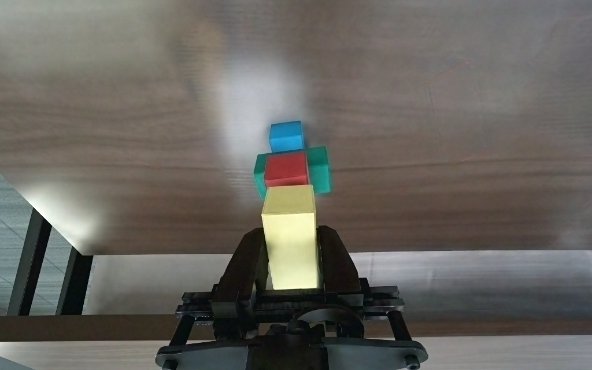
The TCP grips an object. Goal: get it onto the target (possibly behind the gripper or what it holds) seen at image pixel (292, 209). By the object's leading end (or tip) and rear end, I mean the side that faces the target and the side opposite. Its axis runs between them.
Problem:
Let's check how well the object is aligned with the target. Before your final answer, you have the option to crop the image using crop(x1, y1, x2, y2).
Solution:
crop(200, 130, 340, 270)
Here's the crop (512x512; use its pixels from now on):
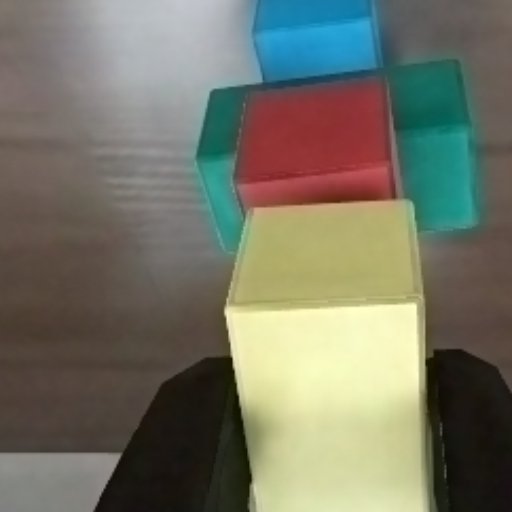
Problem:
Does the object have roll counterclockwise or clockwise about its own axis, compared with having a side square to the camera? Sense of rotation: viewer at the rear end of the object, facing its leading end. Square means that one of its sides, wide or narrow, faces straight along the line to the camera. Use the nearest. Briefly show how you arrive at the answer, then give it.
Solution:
Across its leading end, its midline runs from [264, 348] to [416, 340]
Square to the camera, that would run from [264, 343] to [416, 345]
So it's rolled about 4° counterclockwise
=> Counterclockwise
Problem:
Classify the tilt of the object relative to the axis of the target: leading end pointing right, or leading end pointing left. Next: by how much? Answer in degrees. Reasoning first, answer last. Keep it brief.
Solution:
Leading end at [340, 344]
20 mm back along its center line: [339, 421]
If it were straight, that would be at [339, 435]
The difference has a component of 0.2 px left
At about 5.99 px/mm, that's 0.2 / 5.99 = 0.0 mm
Its rear end leans asin(0.0 / 20) = 0° that way
=> 0°
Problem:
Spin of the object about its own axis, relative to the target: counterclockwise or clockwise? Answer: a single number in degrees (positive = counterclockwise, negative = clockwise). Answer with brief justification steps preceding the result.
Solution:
Across its leading end, its midline runs from [264, 348] to [416, 340]
Matched to the target, that would run from [265, 353] to [415, 335]
So it's rolled about 5° clockwise
=> -5
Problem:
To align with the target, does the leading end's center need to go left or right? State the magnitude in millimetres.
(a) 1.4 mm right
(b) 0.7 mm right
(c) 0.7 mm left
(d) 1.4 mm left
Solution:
c
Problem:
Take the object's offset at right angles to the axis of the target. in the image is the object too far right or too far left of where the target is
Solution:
too far right
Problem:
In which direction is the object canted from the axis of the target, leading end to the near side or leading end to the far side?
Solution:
Far side
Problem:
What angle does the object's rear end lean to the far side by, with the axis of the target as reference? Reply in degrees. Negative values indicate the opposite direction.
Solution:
-10
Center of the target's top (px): [337, 291]
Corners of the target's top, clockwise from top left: [228, 180], [393, 160], [425, 381], [293, 394]
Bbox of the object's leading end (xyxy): [245, 197, 419, 465]
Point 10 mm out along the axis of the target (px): [336, 329]
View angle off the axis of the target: 46°
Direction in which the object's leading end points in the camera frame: [-0.01, -0.50, 0.87]
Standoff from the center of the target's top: 13.5 mm
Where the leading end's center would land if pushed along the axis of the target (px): [340, 292]
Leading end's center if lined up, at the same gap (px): [336, 344]
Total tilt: 10°
